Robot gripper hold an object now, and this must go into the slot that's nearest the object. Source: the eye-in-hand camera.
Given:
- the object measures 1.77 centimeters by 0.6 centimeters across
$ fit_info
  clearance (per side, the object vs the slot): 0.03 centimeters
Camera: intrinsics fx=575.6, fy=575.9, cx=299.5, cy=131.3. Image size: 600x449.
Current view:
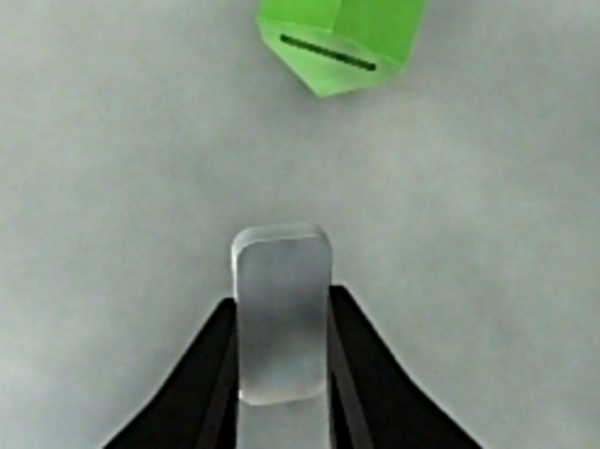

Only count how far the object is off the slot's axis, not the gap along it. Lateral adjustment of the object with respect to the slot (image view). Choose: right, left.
Left

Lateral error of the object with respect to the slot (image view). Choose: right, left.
Right

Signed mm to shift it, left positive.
2 mm

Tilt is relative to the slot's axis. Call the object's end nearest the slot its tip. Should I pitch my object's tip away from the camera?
Yes.

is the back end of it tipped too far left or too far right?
right
